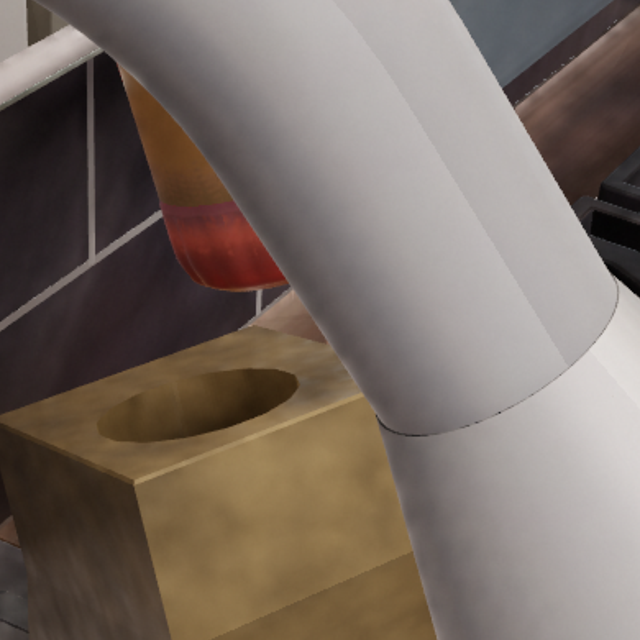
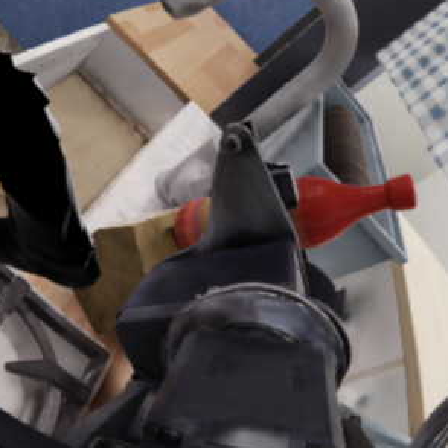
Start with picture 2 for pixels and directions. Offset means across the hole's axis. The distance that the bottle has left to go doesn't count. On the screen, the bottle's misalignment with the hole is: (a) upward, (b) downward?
(a) upward

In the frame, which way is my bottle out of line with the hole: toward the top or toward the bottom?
top

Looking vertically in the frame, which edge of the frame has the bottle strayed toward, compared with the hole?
The top edge

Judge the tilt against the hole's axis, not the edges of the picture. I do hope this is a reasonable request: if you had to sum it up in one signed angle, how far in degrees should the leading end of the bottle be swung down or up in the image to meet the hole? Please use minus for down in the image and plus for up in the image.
+2°

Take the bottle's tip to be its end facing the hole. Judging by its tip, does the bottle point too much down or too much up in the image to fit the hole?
down

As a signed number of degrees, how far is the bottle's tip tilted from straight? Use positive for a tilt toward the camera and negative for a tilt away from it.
+5°

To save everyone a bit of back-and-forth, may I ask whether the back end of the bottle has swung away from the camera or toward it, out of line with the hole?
Away

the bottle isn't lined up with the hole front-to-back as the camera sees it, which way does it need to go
back, away from the camera

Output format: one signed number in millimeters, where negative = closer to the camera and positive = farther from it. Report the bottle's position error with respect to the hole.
-17.1
